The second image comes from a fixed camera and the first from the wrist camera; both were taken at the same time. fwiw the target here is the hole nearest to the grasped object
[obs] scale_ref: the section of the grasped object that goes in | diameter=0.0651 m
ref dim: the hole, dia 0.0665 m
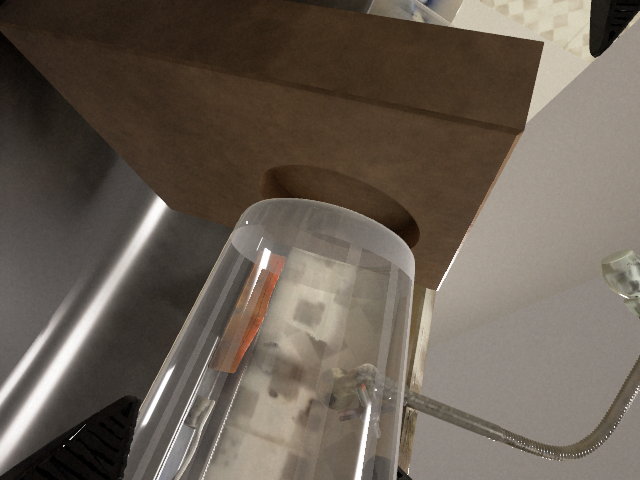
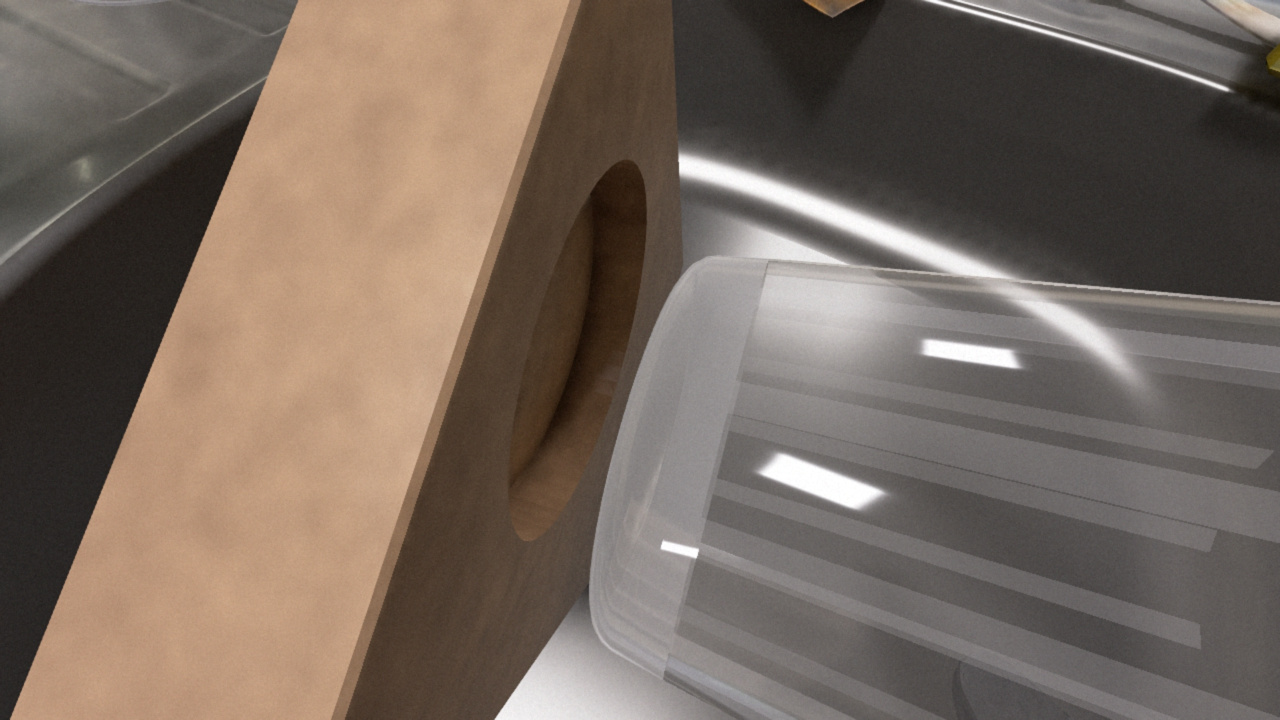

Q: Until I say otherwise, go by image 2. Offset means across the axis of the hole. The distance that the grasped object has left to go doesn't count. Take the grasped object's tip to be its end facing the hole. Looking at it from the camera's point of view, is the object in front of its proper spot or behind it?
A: front

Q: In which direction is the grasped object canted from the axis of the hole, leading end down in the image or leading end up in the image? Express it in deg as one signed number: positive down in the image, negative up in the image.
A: +1

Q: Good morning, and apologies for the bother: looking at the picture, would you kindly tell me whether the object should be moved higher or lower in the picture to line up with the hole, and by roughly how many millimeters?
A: Higher, by 11.4 mm

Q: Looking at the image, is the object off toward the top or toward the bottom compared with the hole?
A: It's off toward the bottom of the image.

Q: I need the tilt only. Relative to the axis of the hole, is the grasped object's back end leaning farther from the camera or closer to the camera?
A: Closer

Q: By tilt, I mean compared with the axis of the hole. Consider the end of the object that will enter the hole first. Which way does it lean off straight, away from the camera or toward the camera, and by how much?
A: Away from the camera, 4°
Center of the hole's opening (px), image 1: (336, 215)
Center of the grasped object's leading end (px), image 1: (328, 237)
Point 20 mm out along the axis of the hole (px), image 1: (319, 260)
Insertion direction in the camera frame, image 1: [0.35, -0.88, 0.33]
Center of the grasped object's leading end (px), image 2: (651, 438)
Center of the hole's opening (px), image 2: (594, 353)
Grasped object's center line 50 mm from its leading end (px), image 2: (973, 528)
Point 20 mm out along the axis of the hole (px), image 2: (701, 383)
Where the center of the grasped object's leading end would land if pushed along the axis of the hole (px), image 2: (571, 414)
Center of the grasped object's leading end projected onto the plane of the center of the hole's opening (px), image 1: (341, 203)

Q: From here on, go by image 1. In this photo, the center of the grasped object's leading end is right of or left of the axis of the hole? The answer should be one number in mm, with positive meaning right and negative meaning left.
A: +0.2
